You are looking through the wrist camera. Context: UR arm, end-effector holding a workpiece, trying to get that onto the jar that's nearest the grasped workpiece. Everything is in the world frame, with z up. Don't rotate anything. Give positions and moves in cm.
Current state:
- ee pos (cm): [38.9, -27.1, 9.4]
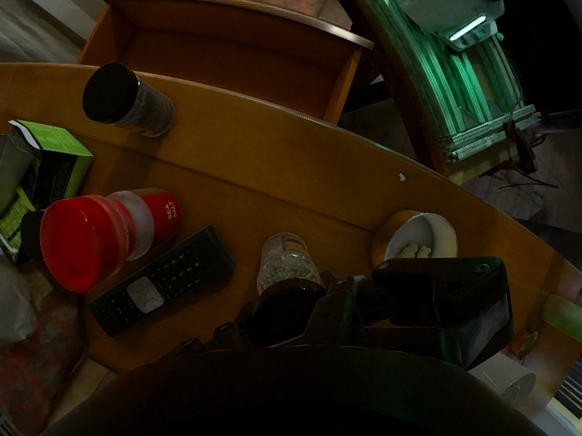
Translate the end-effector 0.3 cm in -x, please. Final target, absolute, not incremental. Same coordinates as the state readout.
[38.6, -27.1, 9.4]
